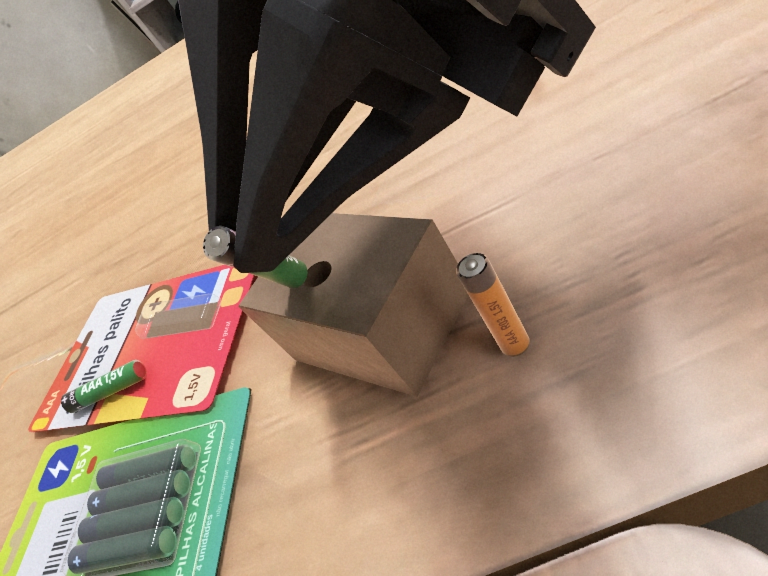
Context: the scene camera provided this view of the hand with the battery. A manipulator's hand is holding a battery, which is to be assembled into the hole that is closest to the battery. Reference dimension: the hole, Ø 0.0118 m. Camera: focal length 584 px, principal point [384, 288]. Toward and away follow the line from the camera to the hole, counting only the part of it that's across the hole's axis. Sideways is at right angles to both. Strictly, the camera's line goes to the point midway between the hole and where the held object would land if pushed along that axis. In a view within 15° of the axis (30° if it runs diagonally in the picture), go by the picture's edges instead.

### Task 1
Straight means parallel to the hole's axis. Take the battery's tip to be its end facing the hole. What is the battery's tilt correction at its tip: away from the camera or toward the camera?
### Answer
The tip needs 24° toward the camera.
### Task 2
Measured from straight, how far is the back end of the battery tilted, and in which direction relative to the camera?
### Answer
24°, toward the camera
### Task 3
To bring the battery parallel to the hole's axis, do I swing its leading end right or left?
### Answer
Left
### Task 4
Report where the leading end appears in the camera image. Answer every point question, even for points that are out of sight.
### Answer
[295, 274]
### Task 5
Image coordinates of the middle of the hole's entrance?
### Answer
[317, 274]
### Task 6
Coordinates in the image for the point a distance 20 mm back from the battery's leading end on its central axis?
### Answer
[263, 261]
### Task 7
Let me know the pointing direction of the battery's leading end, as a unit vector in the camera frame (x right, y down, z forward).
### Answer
[0.38, 0.19, 0.90]
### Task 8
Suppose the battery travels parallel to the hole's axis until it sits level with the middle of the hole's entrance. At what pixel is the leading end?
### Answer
[302, 282]
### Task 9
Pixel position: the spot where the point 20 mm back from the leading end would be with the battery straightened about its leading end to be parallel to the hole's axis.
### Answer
[262, 237]
